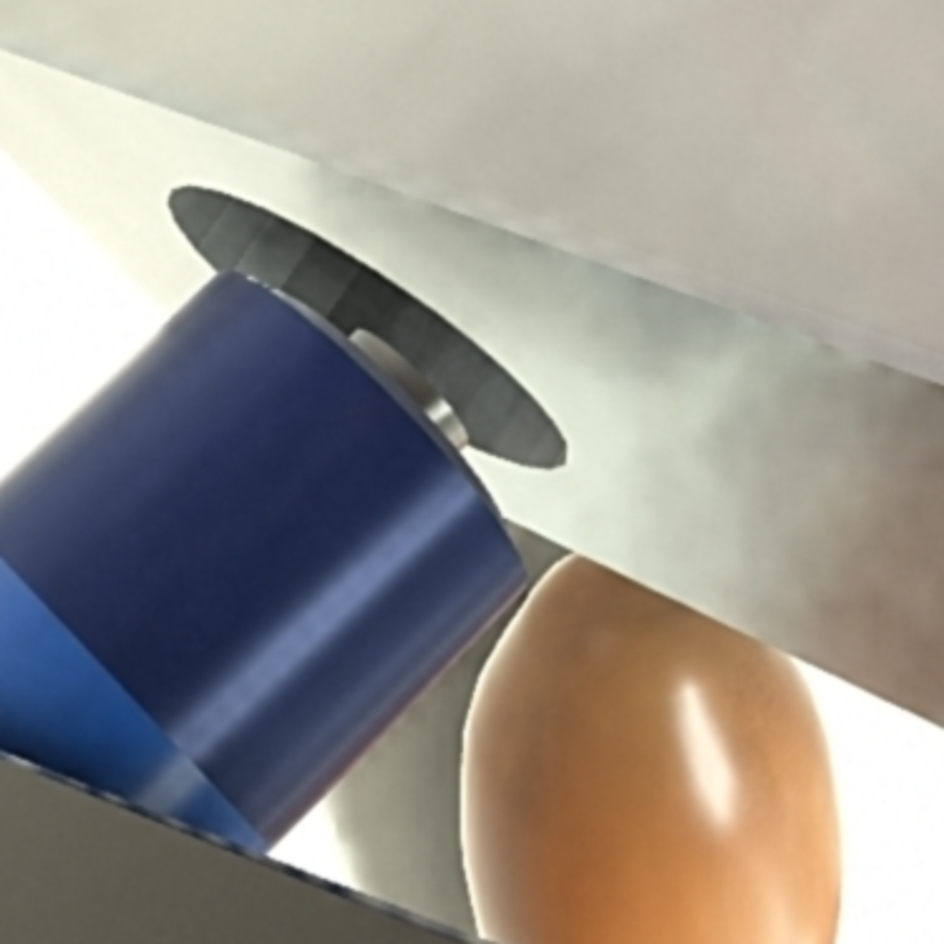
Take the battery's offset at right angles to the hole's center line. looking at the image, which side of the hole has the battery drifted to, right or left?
right
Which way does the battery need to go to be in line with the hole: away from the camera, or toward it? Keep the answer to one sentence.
It needs to go away from the camera.
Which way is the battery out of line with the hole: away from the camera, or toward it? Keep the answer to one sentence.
It is out of line toward the camera.
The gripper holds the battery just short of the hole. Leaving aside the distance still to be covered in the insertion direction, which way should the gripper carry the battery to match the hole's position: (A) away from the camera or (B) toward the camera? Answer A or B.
A
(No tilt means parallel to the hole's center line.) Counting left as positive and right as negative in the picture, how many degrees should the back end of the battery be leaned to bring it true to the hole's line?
-12°
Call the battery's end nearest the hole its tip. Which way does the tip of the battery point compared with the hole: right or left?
Right
